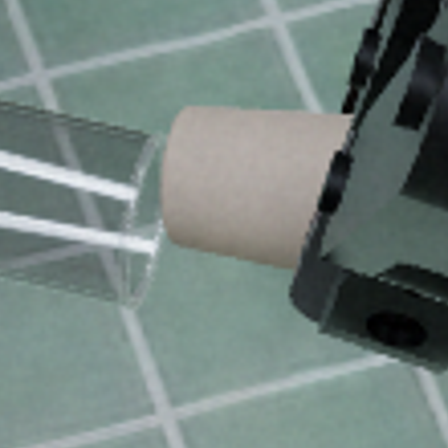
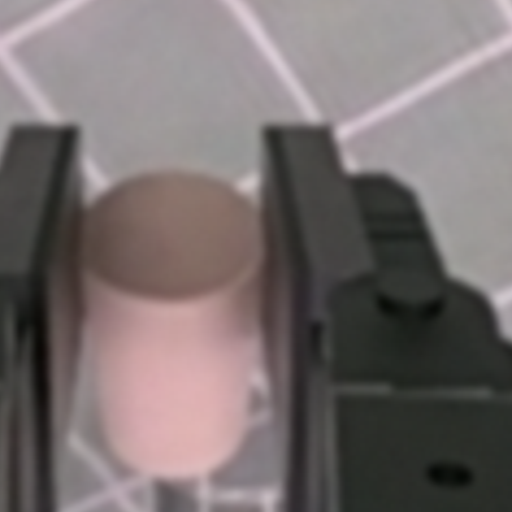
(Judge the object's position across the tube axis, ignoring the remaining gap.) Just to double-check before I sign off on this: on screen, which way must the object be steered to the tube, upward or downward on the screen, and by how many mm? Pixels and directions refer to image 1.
Downward, 5.8 mm
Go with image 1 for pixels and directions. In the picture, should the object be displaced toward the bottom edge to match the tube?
Yes
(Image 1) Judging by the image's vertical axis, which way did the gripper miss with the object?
Up
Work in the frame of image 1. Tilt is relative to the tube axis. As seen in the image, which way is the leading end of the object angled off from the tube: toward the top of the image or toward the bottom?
bottom
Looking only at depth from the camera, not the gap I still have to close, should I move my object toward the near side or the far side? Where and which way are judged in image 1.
Toward the near side.
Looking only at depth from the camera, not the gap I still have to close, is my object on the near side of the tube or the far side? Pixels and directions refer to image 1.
It's on the far side.
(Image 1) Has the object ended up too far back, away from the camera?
Yes
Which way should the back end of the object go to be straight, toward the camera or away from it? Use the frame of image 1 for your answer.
Away from the camera, by 7°.
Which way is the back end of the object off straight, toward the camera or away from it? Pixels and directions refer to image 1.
Toward the camera, by 7°.
